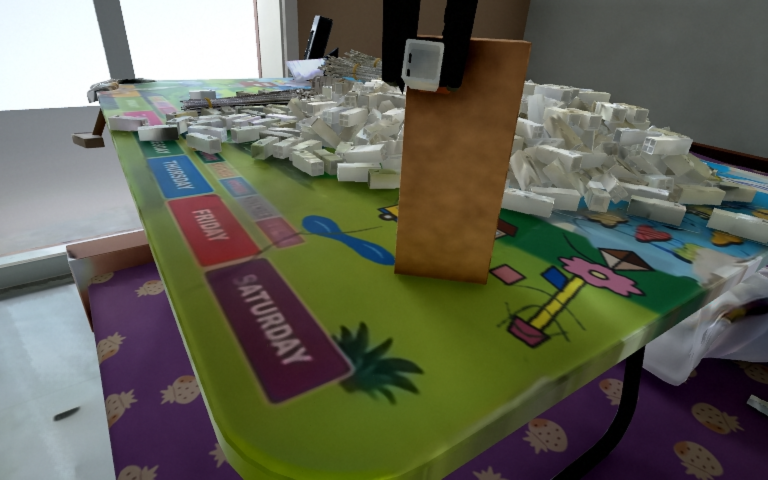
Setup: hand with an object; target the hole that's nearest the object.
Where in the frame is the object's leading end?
[424, 75]
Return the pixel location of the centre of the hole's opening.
[435, 76]
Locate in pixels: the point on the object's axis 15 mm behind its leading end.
[423, 67]
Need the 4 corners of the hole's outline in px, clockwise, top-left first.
[420, 57], [453, 59], [449, 94], [418, 91]
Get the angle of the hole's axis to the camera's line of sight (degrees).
6.4
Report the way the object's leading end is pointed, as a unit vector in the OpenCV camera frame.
[0.12, -0.24, 0.96]
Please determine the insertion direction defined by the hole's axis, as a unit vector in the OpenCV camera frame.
[0.15, -0.45, 0.88]
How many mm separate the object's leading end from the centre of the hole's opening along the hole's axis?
Hard to tell when looking along the axis: roughly 0 to 15 mm. A side view would settle it.
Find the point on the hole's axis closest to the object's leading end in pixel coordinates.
[435, 77]
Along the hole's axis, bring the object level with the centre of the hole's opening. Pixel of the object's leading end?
[425, 74]
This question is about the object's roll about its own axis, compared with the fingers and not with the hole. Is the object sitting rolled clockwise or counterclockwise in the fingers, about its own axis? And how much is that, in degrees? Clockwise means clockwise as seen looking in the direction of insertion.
2.1 degrees clockwise
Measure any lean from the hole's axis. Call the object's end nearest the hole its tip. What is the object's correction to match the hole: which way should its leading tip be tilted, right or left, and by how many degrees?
Right, 1.9 degrees
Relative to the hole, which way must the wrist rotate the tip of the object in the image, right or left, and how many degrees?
Right, 1.9 degrees
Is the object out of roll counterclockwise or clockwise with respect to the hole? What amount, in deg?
3.1 degrees clockwise
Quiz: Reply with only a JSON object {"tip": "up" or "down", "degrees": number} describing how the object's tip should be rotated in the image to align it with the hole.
{"tip": "up", "degrees": 13.2}
